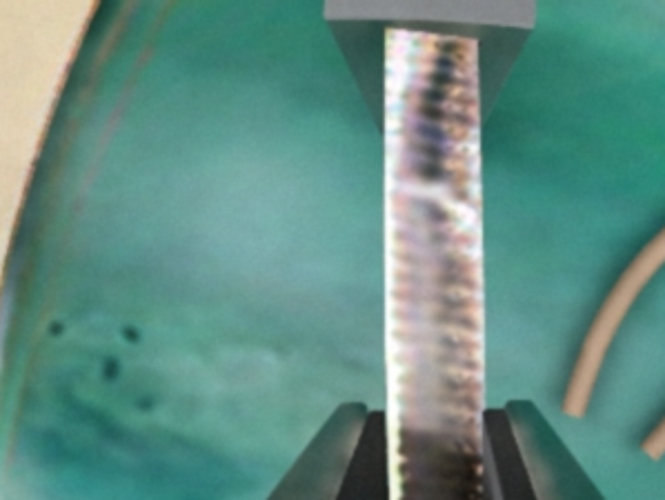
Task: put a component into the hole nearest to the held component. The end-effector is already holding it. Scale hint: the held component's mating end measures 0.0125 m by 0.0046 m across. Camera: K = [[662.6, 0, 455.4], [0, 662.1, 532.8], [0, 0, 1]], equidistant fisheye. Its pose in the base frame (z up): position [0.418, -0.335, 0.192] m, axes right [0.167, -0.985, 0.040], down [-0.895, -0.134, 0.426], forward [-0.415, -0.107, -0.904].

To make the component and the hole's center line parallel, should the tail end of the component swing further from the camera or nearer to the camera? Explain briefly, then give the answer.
If it were straight, the component would be seen about 72° from end-on
It's seen about 66° from end-on
Its tail end leans 72 - 66 = 6° nearer to the camera, so its leading end points further from the camera
=> Further
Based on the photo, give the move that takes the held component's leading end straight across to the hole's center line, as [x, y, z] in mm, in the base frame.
[0.0, -0.4, -7.5]
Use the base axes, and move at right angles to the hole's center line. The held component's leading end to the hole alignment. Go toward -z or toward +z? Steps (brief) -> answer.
Move to the right ≈ 0.5 mm, along [0.11, -0.99, -0.01]
Move further from the camera ≈ 7.5 mm, along [0.00, 0.01, -1.00]
z: 0.5 × -0.01 + 7.5 × -1.0 = -7.5 mm
=> -z
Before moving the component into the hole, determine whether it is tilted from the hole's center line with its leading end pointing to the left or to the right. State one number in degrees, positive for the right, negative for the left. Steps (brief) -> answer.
Leading end at x=430, y=34
50 mm back along its center line: x=431, y=391
If it were straight, that would be at x=410, y=384
The difference has a component of 20.5 px to the right
At about 7.27 px/mm, that's 20.5 / 7.27 = 2.8 mm
Its tail end leans asin(2.8 / 50) = 3° that way, so its leading end points to the left
=> -3
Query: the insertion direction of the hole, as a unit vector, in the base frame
[0.99, 0.11, 0.00]
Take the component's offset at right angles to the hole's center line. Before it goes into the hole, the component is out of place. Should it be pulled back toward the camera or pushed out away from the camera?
Pushed out
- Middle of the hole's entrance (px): x=433, y=44
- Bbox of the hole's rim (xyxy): [385, 37, 481, 51]
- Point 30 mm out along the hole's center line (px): x=421, y=237
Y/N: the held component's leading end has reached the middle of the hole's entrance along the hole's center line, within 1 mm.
Yes
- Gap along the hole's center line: 0.9 mm
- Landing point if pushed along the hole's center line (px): x=430, y=28
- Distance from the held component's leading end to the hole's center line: 7.5 mm
